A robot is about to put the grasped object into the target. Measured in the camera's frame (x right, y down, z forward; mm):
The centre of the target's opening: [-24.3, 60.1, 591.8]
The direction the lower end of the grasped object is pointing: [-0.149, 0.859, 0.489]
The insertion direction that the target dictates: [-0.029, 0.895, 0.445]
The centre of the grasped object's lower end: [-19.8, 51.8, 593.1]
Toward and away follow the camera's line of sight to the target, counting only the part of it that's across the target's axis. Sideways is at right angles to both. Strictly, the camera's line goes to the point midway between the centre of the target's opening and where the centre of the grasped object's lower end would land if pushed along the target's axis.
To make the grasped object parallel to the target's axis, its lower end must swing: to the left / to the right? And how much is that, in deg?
right, 7°
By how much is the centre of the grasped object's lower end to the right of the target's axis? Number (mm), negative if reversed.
+4.4
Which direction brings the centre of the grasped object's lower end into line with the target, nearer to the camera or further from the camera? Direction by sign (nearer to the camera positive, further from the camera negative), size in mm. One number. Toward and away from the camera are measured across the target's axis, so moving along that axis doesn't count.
+4.7
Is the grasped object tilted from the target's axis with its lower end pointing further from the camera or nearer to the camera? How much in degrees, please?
further, 3°
